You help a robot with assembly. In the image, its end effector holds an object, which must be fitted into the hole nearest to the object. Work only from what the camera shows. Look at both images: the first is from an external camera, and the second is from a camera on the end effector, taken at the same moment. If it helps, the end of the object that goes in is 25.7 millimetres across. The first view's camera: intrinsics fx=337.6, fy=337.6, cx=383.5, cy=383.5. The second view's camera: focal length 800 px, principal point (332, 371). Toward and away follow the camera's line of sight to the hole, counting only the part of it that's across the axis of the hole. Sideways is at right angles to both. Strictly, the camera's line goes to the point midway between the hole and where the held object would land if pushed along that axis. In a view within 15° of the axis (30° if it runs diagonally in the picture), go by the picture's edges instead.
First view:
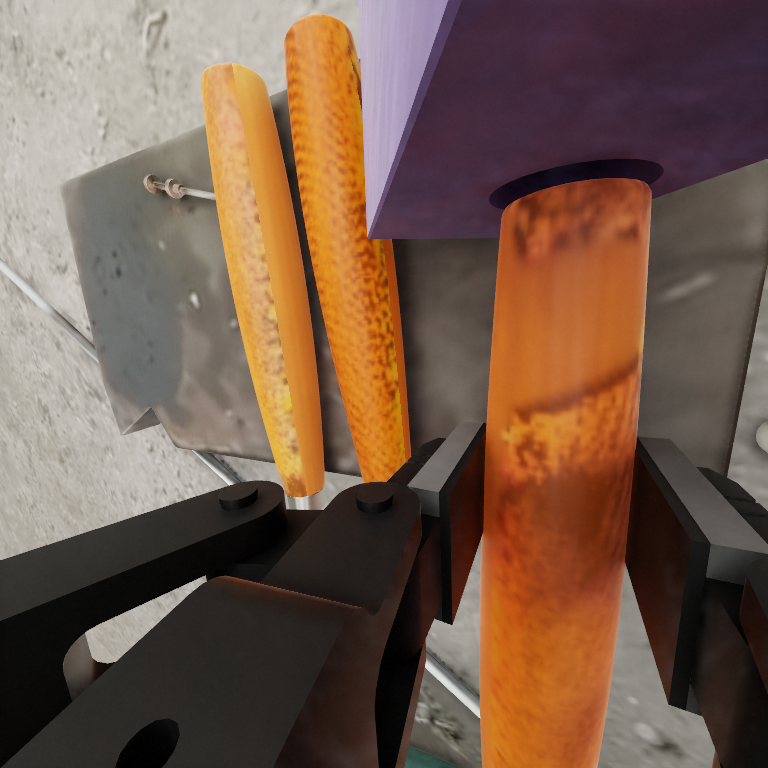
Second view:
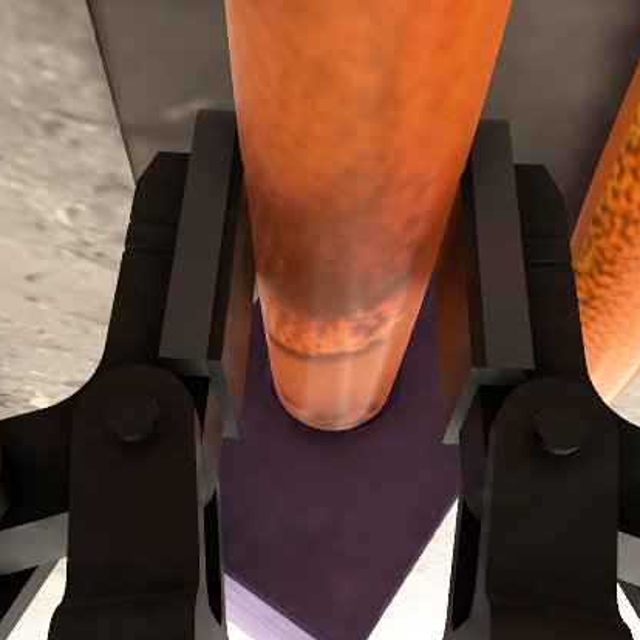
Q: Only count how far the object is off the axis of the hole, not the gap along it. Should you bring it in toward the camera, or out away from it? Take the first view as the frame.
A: Out away from it
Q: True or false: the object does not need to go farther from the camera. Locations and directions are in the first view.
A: False
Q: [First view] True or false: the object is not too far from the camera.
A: True
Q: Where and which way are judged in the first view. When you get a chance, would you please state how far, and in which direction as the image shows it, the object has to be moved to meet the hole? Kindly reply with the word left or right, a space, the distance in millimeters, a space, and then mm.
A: left 1 mm
